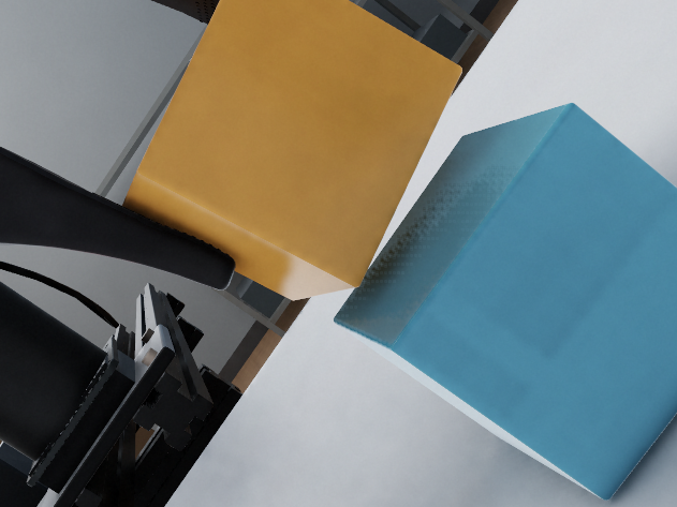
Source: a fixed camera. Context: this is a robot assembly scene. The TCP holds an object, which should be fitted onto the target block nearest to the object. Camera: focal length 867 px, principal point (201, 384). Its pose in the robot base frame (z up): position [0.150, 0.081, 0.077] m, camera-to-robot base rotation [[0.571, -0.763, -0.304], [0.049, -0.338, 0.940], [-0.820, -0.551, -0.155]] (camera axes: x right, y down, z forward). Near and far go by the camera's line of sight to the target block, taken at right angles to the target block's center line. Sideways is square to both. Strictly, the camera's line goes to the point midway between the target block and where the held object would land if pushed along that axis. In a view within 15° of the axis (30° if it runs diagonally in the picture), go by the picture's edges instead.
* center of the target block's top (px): (431, 226)
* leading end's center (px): (370, 198)
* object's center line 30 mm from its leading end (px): (225, 119)
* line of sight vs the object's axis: 76.8°
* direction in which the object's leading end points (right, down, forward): [0.89, 0.44, 0.16]
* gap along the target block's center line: 6 mm
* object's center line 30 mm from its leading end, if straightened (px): (236, 99)
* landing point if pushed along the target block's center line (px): (395, 217)
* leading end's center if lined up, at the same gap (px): (401, 204)
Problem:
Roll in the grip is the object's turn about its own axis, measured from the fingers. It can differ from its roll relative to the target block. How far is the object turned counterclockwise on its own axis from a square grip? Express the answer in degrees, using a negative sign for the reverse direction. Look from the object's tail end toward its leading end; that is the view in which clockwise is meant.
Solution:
9.9
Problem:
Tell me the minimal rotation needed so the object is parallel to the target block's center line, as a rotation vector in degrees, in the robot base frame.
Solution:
[-3, 7, 0]
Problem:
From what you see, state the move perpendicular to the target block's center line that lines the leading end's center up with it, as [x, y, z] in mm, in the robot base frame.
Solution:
[2.7, -24.1, 0.0]
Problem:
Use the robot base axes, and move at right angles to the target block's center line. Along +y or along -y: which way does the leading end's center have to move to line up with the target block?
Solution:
-y
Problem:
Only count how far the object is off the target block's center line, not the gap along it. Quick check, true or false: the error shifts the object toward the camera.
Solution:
False
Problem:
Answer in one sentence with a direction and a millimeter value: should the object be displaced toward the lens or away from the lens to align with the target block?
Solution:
It should be displaced 24 mm toward the lens.
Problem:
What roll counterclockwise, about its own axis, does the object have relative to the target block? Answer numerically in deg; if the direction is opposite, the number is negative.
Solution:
9.4
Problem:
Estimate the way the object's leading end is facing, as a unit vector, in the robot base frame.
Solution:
[0.13, 0.05, -0.99]
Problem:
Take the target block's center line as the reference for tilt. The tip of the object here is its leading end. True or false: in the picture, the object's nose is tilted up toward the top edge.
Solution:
True
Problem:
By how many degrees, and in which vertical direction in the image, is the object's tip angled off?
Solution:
7.3° up
